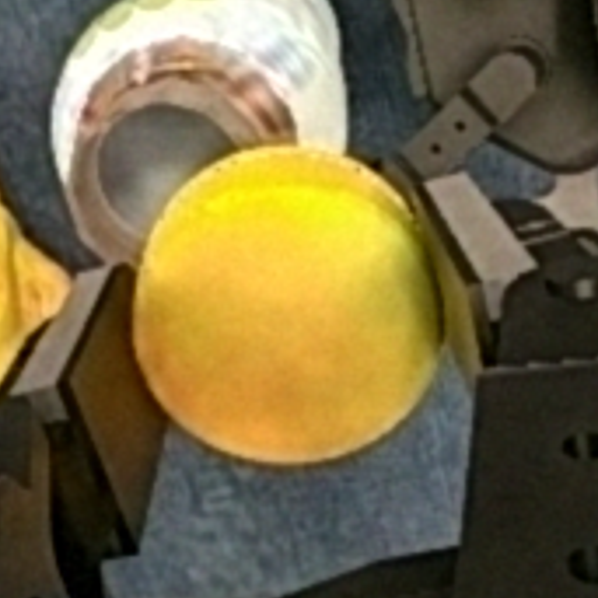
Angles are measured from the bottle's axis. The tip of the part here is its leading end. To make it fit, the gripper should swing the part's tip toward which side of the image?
Right
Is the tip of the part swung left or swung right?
It's swung left.
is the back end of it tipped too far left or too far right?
right
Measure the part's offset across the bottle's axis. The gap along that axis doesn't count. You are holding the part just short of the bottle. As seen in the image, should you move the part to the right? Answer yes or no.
No
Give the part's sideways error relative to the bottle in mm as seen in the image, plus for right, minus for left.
+22 mm
